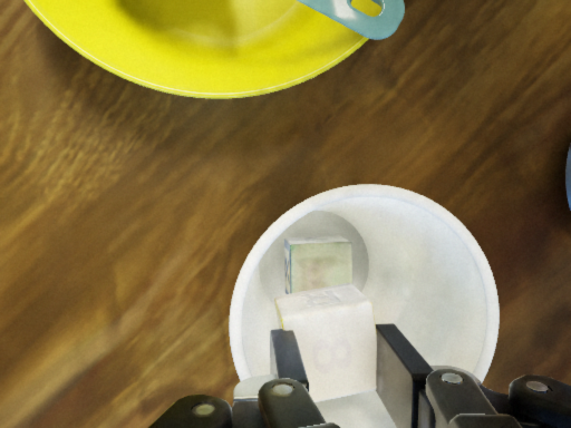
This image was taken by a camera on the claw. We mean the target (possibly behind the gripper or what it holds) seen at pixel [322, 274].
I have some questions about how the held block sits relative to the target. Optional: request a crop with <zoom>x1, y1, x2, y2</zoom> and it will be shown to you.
<zoom>200, 200, 400, 400</zoom>
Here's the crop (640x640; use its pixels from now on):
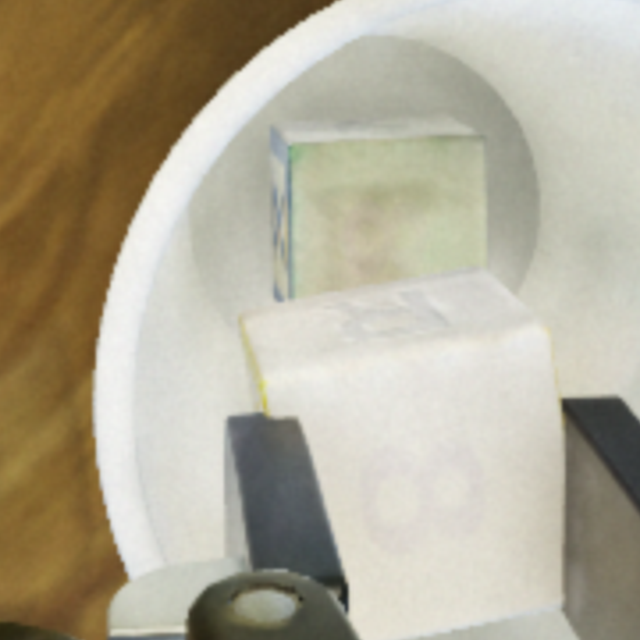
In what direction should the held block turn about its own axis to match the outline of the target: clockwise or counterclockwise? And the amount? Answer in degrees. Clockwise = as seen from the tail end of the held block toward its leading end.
clockwise, 8 degrees
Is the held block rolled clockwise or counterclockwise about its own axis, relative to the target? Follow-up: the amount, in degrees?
counterclockwise, 8 degrees
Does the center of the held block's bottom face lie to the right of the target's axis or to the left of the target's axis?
left
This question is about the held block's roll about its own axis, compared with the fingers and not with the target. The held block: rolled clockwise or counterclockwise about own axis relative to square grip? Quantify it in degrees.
counterclockwise, 8 degrees
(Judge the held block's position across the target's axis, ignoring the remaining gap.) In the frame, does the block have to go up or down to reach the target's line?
It has to go up in the frame.
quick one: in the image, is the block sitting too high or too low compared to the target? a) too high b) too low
b
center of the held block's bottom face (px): [380, 406]
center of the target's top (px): [390, 238]
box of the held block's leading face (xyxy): [235, 262, 520, 550]
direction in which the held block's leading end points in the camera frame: [-0.10, -0.09, 0.99]
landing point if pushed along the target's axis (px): [320, 302]
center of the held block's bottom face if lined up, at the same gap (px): [469, 324]
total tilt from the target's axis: 1 degree
